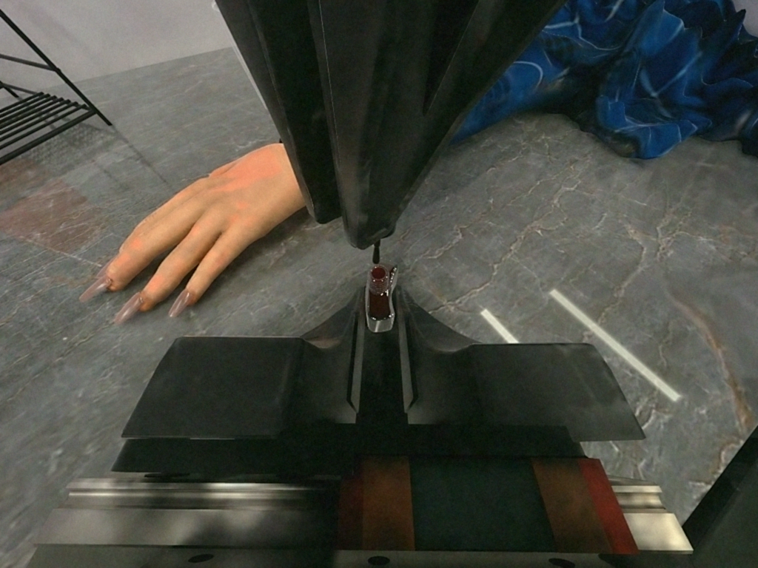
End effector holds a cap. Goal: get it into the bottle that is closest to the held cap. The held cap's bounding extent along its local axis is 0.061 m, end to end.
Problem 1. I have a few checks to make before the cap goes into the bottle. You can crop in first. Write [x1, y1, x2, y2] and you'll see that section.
[340, 230, 440, 330]
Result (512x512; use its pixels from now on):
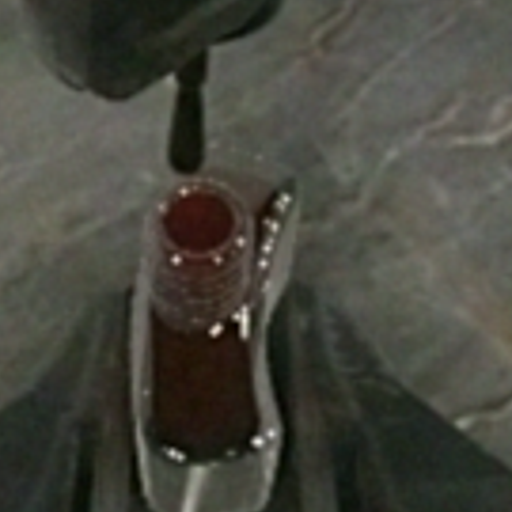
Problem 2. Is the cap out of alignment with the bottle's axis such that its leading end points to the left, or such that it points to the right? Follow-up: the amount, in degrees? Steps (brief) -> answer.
Leading end at [185, 164]
10 mm back along its center line: [188, 97]
If it were straight, that would be at [181, 102]
The difference has a component of 7.0 px to the right
At about 11.08 px/mm, that's 7.0 / 11.08 = 0.6 mm
Its upper end leans asin(0.6 / 10) = 3° that way, so its leading end points to the left
Answer: Left, 3°
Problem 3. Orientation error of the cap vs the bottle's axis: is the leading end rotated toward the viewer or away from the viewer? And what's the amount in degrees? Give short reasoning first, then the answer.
Leading end at [185, 164]
10 mm back along its center line: [188, 97]
If it were straight, that would be at [181, 102]
The difference has a component of 5.0 px away from the viewer
At about 8.96 px/mm, that's 5.0 / 8.96 = 0.6 mm
Its upper end leans asin(0.6 / 10) = 3° that way, so its leading end points toward the viewer
Answer: Toward, 3°
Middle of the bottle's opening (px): [198, 221]
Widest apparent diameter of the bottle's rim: 71 px
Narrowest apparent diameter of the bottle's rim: 60 px
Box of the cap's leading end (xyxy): [165, 149, 205, 180]
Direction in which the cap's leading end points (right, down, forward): [-0.04, 0.52, 0.85]
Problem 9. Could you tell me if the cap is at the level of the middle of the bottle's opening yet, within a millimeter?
No
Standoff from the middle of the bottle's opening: 8.8 mm
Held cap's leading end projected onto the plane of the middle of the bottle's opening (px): [188, 211]
